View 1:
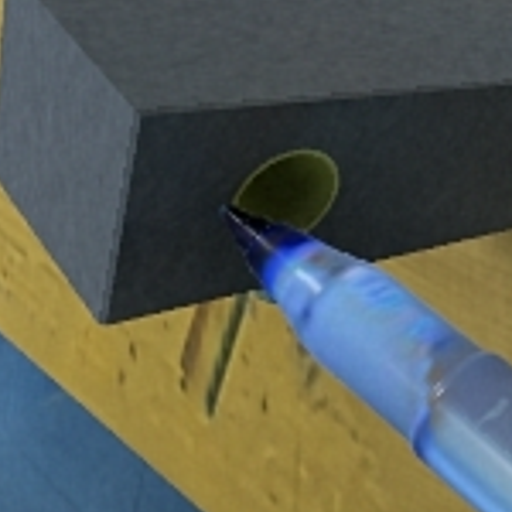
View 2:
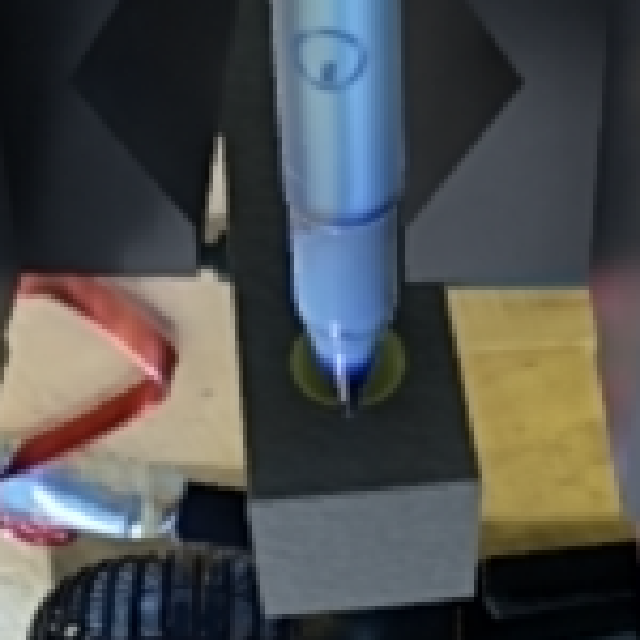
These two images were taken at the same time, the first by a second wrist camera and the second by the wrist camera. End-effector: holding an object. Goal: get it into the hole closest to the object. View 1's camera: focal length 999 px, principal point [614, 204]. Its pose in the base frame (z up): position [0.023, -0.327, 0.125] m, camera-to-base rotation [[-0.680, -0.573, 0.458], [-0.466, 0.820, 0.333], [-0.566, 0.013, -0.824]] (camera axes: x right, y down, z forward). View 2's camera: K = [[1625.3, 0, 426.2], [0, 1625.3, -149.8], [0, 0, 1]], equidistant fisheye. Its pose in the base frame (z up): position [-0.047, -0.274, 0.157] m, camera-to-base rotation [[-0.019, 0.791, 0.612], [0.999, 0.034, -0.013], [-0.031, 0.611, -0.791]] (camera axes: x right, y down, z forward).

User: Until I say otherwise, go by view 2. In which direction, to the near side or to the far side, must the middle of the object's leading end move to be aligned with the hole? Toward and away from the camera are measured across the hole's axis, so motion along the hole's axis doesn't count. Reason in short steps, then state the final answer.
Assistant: View 2: leading end at [350, 415], hole at [348, 360]
View 1: leading end at [222, 206], hole at [286, 199]
Let g be the gap along the axis, d the offset away from view 2's camera, and s the offset to the right in view 2
s ≈ 0.0 mm
In view 2 it looks -5.3 mm out along the axis: 0.56 g + 0.83 d = -5.3
In view 1 it looks -4.4 mm across the axis (right is positive): 0.67 d - 0.74 s = -4.4
Solving: g = 0.3 mm, d = -6.6 mm
Answer: far side
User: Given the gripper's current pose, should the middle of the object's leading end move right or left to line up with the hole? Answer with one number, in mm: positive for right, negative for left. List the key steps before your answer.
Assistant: Leading end at [350, 415], hole at [348, 360]
Gap along the axis ≈ 0.1 mm
Pushed straight in, it lands at [350, 416]
Its miss has a component of 0.2 px right
Scale that way ≈ 10.3 px/mm
Offset = 0.2 / 10.3 = 0.0 mm
Answer: 0.0
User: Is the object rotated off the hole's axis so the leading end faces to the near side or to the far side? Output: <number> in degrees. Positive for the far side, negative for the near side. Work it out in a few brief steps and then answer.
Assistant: Leading end at [350, 415]
30 mm back along its center line: [343, 175]
If it were straight, that would be at [344, 220]
The difference has a component of 49.4 px to the far side
At about 9.13 px/mm, that's 49.4 / 9.13 = 5.4 mm
Its tail end leans asin(5.4 / 30) = 10° that way, so its leading end points to the near side
Answer: -10
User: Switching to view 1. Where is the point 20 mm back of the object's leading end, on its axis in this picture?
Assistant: [383, 341]
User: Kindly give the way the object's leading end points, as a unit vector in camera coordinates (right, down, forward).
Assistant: [-0.78, -0.55, 0.31]
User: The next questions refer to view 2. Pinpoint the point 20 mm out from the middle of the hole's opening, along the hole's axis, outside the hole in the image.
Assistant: [344, 235]
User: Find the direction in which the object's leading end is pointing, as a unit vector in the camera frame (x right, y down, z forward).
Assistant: [-0.01, 0.89, 0.46]
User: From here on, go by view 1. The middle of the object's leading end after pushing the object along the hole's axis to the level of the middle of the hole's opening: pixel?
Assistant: [221, 206]
